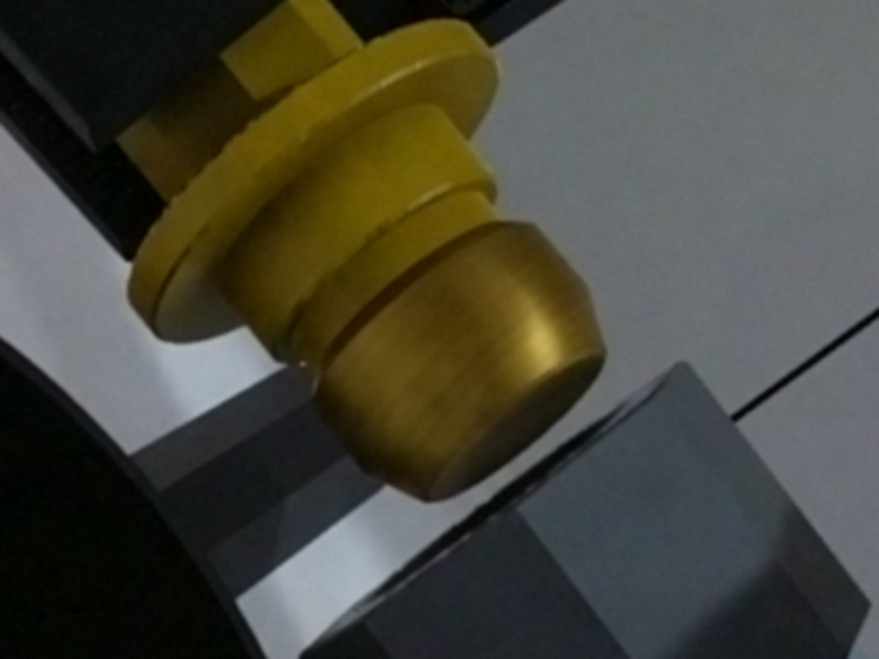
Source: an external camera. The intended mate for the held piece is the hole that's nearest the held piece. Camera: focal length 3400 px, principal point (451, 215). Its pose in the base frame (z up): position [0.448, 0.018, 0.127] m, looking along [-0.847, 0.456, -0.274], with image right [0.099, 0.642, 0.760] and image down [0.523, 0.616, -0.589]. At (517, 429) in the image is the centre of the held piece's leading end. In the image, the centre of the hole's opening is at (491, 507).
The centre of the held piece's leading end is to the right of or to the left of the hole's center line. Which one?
Right
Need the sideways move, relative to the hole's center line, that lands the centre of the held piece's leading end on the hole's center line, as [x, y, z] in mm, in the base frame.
[-3.8, 2.2, -5.9]
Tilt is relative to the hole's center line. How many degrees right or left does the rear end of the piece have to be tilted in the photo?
2.1° right.
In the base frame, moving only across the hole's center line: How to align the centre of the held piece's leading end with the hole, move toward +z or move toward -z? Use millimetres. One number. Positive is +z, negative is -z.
-6
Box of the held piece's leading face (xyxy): [416, 344, 616, 512]
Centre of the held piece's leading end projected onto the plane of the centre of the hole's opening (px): (547, 469)
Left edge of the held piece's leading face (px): (417, 511)
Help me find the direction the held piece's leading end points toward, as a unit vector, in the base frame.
[0.67, 0.74, 0.10]
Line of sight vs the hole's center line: 87.6°
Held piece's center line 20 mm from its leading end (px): (320, 190)
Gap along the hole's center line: 3 mm
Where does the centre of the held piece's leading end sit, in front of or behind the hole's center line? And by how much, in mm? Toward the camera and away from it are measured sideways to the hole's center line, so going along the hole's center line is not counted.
Unclear from this view: somewhere between 18 mm in front and 3 mm in front. A closer look or another angle would help.
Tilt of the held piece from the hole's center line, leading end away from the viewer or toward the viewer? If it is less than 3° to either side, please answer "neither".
Toward
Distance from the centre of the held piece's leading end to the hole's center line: 7 mm
